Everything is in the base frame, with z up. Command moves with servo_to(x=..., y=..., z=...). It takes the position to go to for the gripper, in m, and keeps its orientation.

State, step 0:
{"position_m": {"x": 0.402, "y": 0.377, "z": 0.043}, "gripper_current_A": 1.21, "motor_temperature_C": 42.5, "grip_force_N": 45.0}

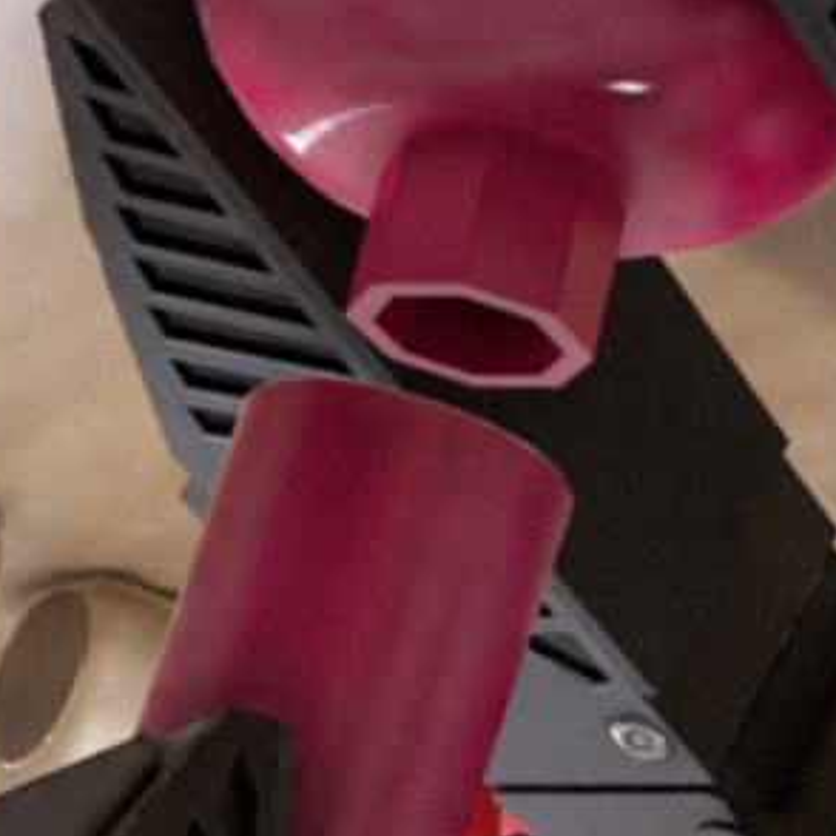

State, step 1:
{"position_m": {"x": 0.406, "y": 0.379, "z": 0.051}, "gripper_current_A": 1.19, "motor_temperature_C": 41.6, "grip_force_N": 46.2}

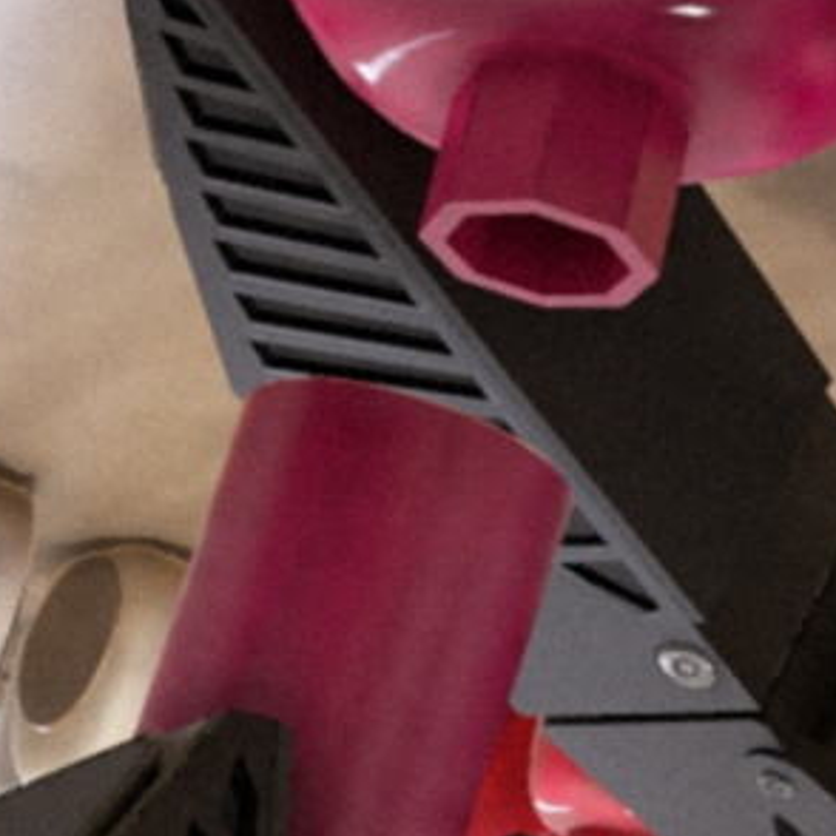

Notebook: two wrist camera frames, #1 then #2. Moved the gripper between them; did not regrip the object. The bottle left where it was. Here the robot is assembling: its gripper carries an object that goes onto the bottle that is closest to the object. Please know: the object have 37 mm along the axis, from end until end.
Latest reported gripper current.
1.19 A
